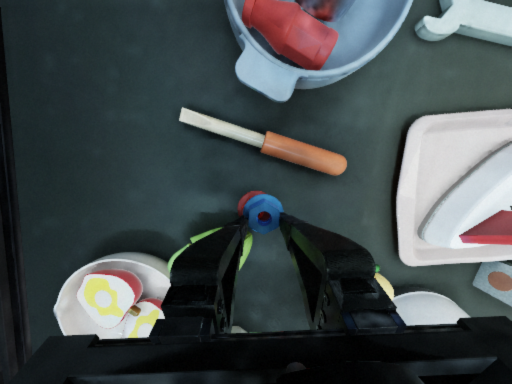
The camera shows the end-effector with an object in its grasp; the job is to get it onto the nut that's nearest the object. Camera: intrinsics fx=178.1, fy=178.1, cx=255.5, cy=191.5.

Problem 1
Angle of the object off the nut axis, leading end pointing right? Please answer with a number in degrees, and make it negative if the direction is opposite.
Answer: 2
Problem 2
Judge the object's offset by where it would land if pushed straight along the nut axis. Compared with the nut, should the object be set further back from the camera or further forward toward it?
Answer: Further forward
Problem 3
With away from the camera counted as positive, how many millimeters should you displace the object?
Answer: -1.4 mm
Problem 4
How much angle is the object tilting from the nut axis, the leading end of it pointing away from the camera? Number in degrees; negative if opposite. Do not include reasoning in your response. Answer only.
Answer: -3
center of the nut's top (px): [256, 212]
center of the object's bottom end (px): [263, 213]
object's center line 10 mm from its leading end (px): [263, 217]
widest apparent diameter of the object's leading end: 40 px
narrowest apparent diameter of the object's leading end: 38 px
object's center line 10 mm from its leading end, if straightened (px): [264, 216]
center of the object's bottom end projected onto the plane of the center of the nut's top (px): [263, 212]
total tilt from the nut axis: 4 degrees
